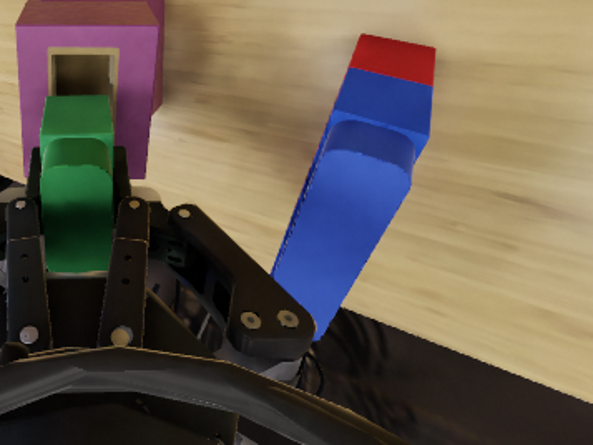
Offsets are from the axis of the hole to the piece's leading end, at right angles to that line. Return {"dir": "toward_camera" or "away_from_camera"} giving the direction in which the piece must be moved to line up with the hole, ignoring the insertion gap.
{"dir": "toward_camera"}

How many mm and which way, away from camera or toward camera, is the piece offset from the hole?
17 mm away from the camera.

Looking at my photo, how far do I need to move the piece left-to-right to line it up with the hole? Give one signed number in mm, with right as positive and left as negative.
+2 mm

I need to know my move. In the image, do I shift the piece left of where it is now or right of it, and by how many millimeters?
Right of it, 2 mm

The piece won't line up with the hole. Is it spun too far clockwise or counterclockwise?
It's spun 2° too far counterclockwise.

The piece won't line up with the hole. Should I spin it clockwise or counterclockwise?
Spin it 2° clockwise.
